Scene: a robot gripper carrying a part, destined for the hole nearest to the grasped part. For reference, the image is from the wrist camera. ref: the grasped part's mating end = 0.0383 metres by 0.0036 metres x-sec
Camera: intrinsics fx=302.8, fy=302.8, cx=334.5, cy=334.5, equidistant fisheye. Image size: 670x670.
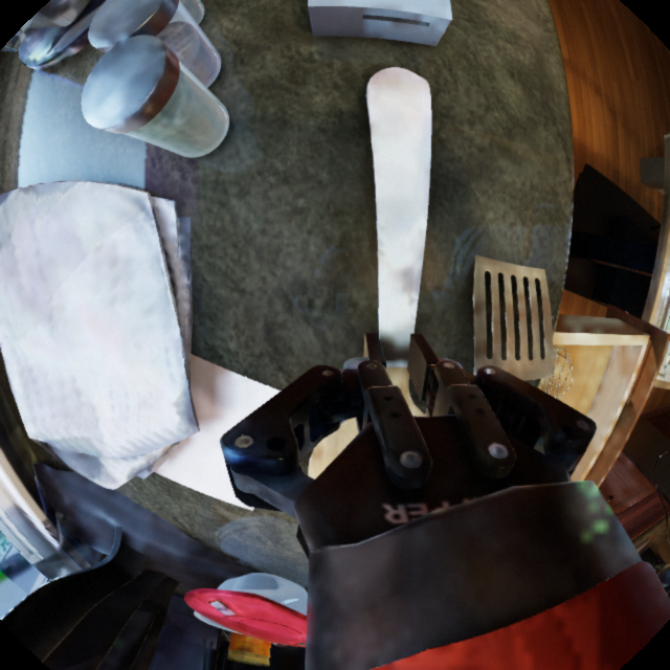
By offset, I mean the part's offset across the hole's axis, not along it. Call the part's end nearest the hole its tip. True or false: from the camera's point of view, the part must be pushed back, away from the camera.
False
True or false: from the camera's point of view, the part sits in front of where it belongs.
False
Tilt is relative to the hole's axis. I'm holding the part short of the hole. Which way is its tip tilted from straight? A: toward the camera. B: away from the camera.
B
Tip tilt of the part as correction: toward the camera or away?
As correction, the tip should be tilted 8° toward the camera.
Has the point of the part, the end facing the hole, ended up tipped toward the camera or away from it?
Away from it
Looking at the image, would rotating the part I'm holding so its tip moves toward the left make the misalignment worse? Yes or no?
Yes
